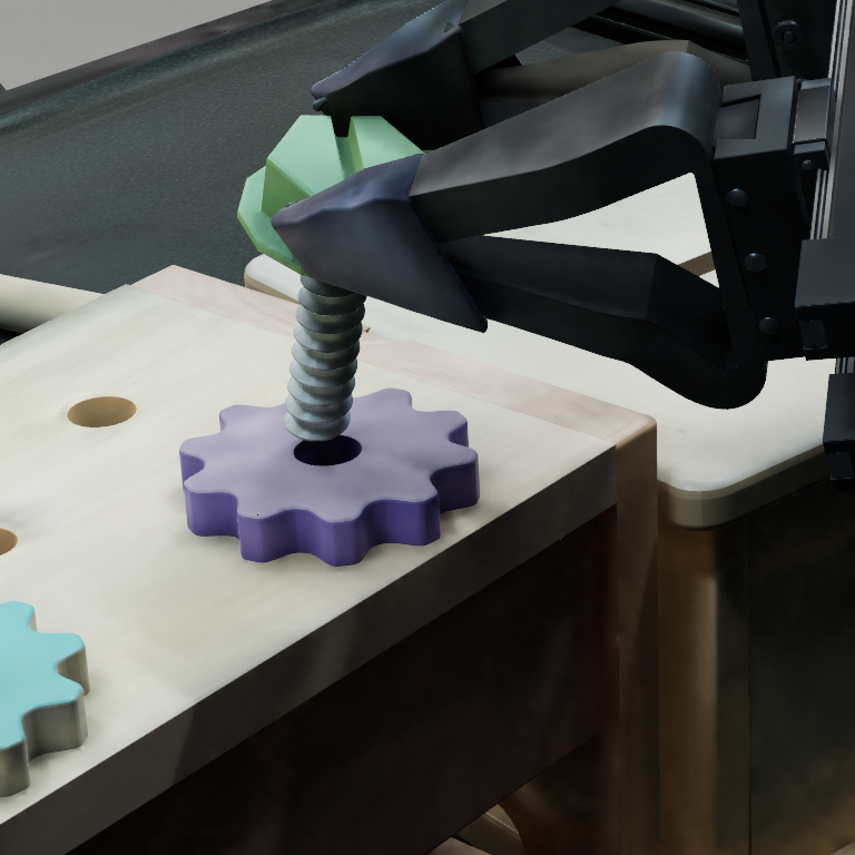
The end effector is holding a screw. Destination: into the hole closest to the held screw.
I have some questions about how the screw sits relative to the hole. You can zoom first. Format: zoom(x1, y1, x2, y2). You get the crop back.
zoom(130, 110, 500, 480)
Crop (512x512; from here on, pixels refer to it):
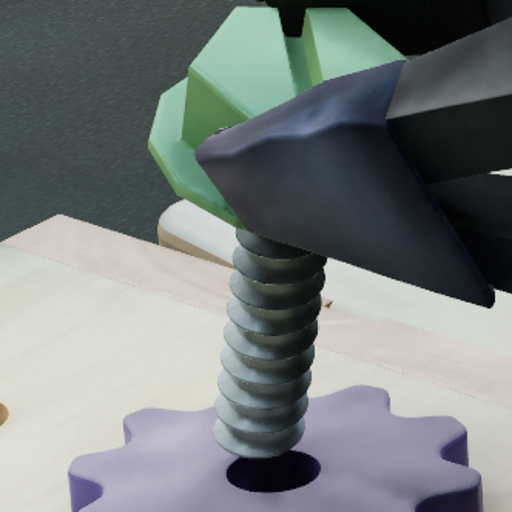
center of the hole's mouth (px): [273, 470]
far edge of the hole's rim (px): [271, 448]
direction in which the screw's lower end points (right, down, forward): [-0.12, 0.75, 0.65]
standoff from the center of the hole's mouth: 4.0 mm
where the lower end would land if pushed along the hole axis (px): [256, 467]

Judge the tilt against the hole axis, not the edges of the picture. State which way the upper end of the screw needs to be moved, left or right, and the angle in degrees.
Left, 9 degrees

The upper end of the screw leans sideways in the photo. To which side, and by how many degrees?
Right, 9°

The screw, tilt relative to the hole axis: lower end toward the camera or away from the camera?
away

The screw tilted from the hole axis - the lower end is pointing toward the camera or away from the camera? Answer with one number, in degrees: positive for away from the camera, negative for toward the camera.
15

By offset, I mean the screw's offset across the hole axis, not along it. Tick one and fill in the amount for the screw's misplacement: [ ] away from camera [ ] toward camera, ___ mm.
Away from camera, 1.2 mm

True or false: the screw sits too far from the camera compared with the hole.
True
